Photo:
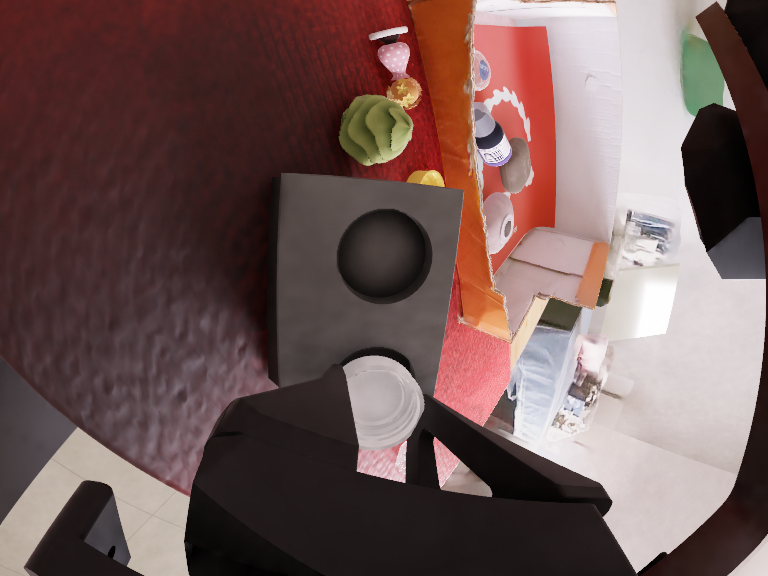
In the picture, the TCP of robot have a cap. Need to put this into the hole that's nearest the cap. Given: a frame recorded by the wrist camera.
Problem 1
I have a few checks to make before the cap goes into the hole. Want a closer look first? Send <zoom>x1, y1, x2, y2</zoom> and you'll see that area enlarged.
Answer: <zoom>270, 300, 460, 490</zoom>
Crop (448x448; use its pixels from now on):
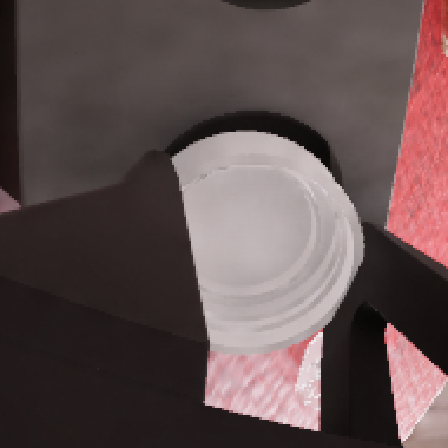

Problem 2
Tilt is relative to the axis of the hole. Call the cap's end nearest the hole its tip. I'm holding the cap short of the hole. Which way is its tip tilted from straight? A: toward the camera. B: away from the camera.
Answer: B

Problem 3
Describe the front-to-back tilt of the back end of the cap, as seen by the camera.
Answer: Leaning toward the camera
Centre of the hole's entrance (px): x=245, y=201
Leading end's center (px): x=241, y=222
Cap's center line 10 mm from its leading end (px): x=247, y=250
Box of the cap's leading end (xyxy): [140, 128, 340, 307]
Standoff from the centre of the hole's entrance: 6.2 mm
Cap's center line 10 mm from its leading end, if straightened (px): x=251, y=257
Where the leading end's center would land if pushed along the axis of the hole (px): x=235, y=202
